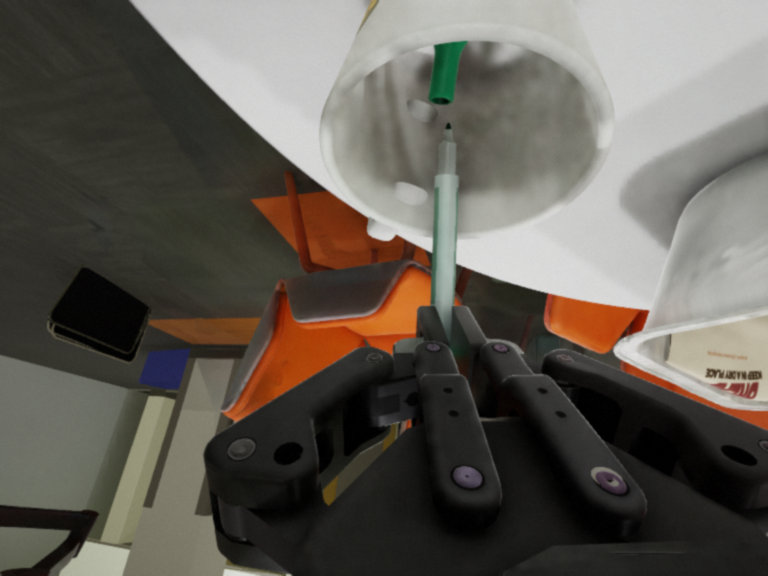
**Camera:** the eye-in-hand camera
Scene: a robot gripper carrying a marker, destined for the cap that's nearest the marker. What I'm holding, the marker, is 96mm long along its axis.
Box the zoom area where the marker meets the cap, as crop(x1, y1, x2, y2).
crop(420, 80, 550, 210)
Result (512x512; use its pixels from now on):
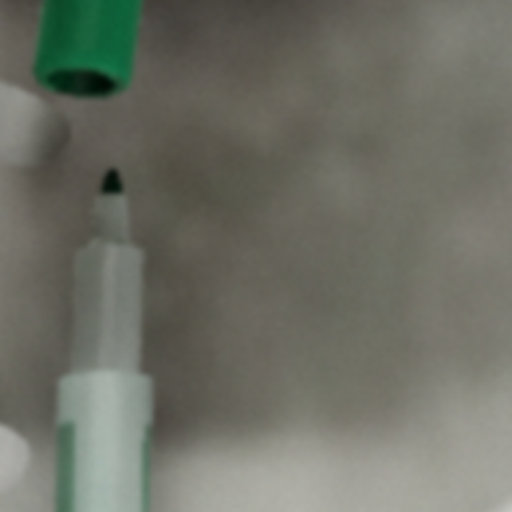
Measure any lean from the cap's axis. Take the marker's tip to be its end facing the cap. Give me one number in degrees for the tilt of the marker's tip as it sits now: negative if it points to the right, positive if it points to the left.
+6°
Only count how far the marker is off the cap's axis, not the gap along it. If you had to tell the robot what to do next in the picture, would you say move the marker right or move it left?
I'd say move it left.
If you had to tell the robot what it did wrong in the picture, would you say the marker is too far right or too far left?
I'd say it's too far right.
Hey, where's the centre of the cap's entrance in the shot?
(81, 82)
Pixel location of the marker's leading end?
(112, 168)
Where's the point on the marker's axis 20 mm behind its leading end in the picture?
(105, 365)
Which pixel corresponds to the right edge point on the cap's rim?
(116, 85)
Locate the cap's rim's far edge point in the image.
(80, 93)
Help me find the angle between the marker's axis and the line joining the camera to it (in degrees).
73
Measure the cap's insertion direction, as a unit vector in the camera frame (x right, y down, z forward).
[0.13, -0.98, -0.13]
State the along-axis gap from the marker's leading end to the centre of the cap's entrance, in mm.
8.2
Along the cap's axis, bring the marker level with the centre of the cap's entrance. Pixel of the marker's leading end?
(124, 85)
